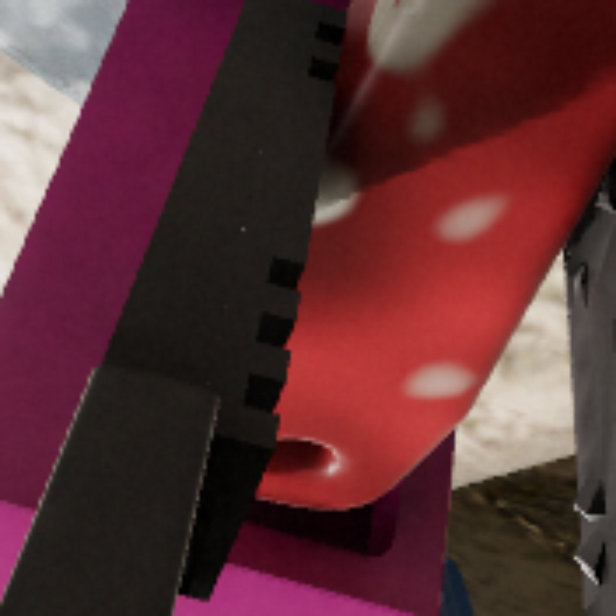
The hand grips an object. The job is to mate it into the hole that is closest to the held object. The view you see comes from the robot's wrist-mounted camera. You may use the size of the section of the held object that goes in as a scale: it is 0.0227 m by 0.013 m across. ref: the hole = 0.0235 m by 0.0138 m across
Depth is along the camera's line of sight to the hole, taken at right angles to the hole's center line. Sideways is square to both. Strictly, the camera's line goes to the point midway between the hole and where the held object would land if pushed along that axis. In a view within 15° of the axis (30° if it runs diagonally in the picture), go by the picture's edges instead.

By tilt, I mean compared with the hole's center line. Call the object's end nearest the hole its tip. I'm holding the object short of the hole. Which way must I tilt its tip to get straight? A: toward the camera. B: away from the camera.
A
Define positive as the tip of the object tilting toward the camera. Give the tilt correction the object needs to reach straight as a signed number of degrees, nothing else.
3
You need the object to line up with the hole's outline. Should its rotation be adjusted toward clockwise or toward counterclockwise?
It should be adjusted toward clockwise.
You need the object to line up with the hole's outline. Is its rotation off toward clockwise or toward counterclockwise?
It's off toward counterclockwise.
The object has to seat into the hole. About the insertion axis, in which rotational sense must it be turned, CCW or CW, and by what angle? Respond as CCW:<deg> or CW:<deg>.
CW:3
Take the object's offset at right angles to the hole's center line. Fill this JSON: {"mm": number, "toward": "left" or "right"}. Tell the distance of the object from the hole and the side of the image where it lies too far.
{"mm": 3, "toward": "left"}
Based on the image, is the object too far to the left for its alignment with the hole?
Yes
